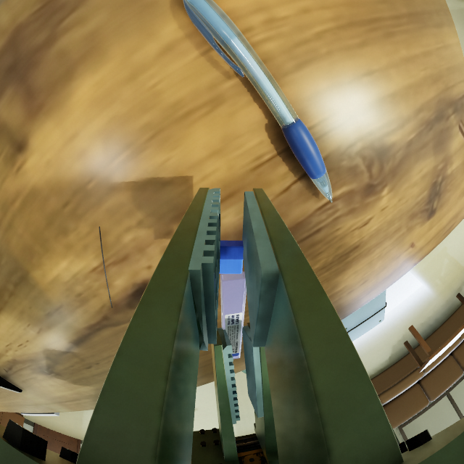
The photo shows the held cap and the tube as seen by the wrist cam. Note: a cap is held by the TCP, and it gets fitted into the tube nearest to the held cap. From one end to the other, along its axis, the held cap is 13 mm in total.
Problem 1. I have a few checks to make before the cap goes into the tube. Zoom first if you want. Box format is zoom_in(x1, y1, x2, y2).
zoom_in(170, 230, 270, 330)
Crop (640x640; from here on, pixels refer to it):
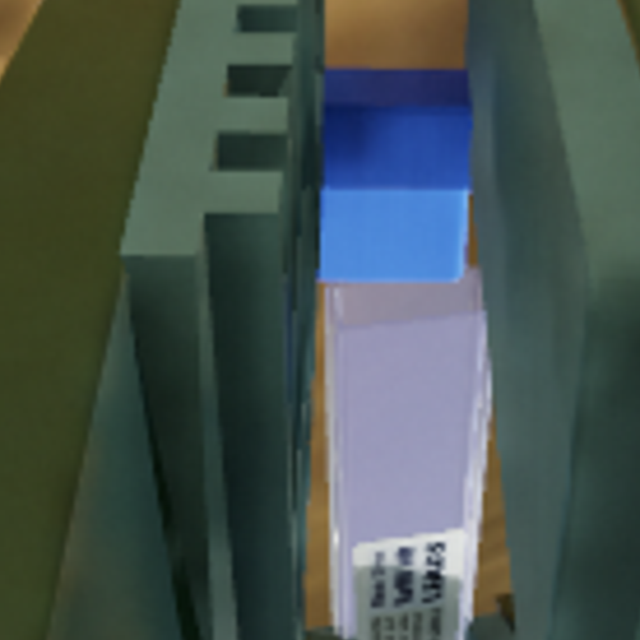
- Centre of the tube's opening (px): [410, 297]
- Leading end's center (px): [386, 266]
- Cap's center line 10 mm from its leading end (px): [388, 126]
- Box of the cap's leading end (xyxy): [308, 248, 464, 284]
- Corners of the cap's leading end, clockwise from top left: [310, 248], [461, 249], [464, 284], [308, 283]
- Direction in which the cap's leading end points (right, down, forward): [-0.02, 0.89, 0.46]
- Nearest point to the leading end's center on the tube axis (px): [412, 248]
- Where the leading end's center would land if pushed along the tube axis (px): [385, 316]
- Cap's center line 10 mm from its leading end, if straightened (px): [387, 133]
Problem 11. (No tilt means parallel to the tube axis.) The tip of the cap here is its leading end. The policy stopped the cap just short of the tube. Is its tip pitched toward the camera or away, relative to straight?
Its tip is pitched toward the camera.
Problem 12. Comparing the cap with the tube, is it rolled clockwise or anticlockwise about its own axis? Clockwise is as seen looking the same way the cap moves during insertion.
Clockwise
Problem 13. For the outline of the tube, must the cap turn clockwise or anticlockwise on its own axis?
Anticlockwise
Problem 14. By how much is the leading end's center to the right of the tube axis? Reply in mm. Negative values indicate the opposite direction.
-1.5
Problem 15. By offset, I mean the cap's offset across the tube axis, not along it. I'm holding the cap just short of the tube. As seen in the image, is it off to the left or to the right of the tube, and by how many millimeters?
To the left, 1.5 mm
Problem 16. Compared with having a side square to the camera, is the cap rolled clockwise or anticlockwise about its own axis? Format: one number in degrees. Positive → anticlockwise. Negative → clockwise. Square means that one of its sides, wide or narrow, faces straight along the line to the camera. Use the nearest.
1
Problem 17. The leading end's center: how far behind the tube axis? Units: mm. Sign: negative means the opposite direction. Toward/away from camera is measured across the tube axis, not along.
-1.7
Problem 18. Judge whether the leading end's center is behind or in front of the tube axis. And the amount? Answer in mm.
In front, 1.7 mm
